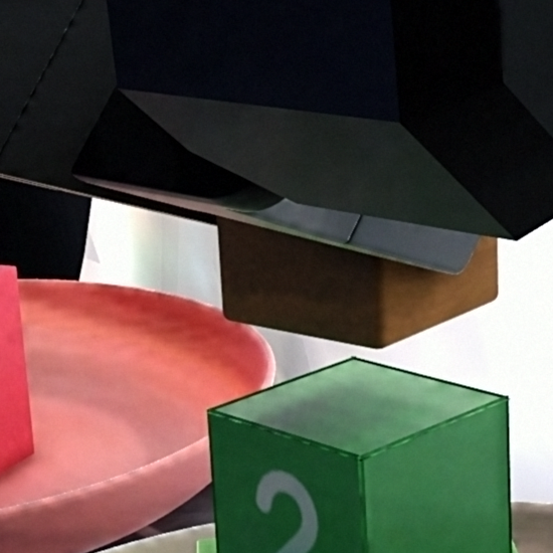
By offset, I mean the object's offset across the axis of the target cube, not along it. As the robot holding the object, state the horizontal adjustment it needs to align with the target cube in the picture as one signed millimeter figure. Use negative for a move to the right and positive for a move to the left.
+1.2 mm
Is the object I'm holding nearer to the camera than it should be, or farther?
It's farther than it should be.
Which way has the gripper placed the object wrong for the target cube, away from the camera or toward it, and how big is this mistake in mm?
Away from the camera, 8.9 mm.
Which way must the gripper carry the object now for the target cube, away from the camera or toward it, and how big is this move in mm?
Toward the camera, 8.9 mm.
